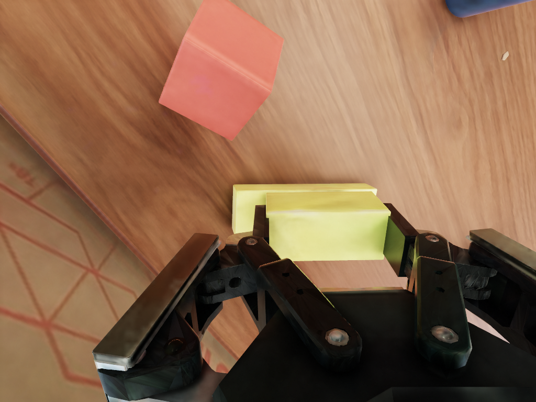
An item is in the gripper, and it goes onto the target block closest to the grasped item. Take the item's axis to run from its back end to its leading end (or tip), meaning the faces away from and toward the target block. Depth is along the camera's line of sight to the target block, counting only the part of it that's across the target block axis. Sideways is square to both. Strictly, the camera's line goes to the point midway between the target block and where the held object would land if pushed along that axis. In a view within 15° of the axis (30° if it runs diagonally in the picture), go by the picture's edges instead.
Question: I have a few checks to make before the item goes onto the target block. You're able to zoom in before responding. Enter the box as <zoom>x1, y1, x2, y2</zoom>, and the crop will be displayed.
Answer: <zoom>150, 40, 450, 340</zoom>
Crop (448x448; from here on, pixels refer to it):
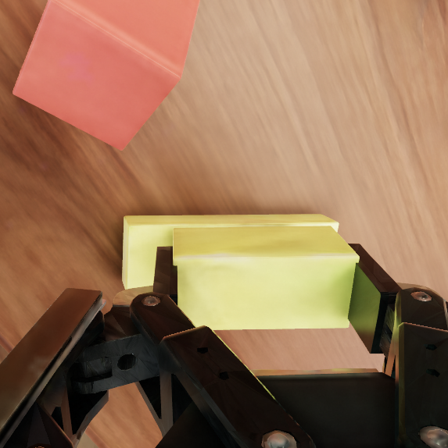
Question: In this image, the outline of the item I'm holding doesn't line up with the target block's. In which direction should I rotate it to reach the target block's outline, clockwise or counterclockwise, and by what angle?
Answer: Clockwise, 5°.
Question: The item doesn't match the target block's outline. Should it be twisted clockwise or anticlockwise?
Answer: clockwise
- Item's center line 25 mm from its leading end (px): (261, 290)
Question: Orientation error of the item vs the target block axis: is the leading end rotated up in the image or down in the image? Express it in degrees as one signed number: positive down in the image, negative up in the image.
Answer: -12
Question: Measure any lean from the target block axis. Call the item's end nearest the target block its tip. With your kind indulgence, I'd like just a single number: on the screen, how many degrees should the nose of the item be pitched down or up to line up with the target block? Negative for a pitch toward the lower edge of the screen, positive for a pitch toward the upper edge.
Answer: -12°
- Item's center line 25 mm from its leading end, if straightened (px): (279, 286)
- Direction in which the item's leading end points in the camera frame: [0.00, -0.39, 0.92]
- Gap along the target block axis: 8.6 mm
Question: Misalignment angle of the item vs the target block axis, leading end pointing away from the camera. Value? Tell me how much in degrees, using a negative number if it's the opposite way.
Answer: 8
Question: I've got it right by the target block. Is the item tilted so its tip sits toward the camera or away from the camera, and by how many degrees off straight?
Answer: Tip away from the camera, 8°
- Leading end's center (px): (250, 259)
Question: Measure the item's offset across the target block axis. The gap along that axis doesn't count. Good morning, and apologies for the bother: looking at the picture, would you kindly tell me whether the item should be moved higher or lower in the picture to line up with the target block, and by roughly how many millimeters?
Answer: Lower, by 3.5 mm
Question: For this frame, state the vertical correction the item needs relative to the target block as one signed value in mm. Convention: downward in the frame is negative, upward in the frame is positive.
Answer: -3.5 mm
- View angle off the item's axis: 27°
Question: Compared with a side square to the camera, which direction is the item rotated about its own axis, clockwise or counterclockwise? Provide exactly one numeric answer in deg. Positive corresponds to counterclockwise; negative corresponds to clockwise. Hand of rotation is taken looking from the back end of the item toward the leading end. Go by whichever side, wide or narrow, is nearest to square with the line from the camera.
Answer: -20
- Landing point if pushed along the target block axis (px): (242, 251)
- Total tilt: 14°
